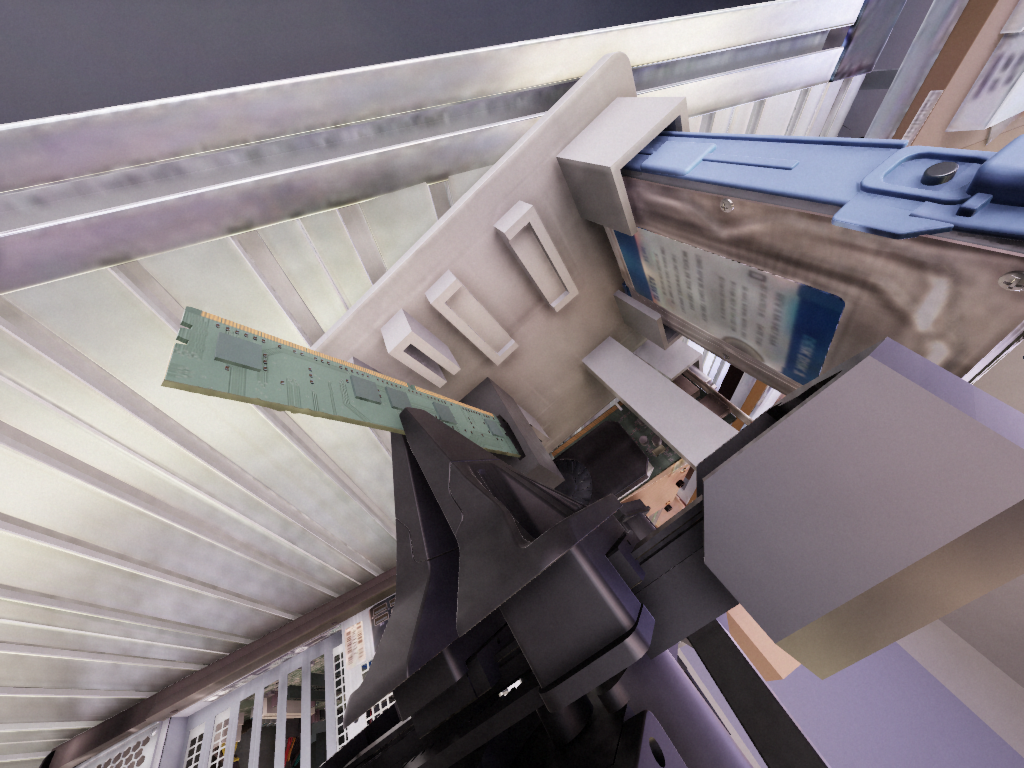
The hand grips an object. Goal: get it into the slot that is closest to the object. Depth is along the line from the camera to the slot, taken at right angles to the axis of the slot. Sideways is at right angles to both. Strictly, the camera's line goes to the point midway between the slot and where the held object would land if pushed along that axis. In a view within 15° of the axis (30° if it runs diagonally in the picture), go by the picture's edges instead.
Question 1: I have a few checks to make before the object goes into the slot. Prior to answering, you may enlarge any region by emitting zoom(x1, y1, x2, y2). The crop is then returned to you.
zoom(310, 270, 600, 560)
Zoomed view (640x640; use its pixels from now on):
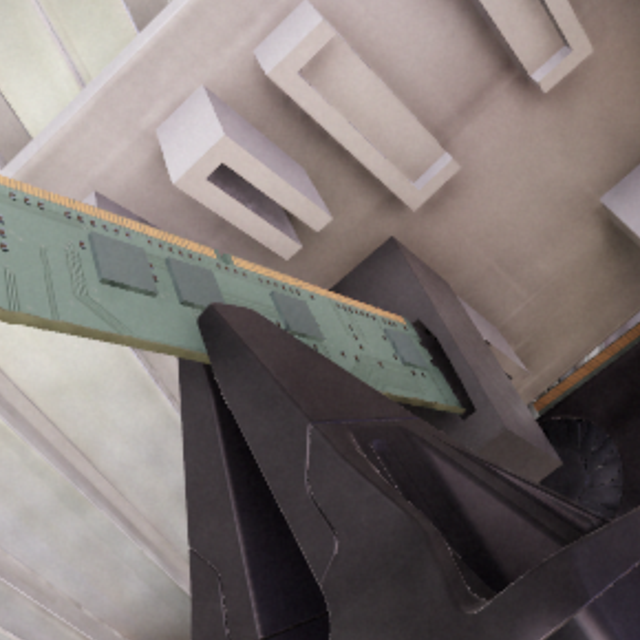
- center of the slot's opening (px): (439, 366)
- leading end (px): (434, 363)
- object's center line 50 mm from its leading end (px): (288, 321)
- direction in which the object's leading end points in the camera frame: [0.57, 0.29, 0.77]
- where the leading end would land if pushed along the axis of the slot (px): (438, 366)
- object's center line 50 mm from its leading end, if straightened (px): (304, 277)

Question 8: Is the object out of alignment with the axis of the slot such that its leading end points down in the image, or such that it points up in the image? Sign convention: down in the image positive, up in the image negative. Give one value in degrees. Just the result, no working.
-10
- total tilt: 11°
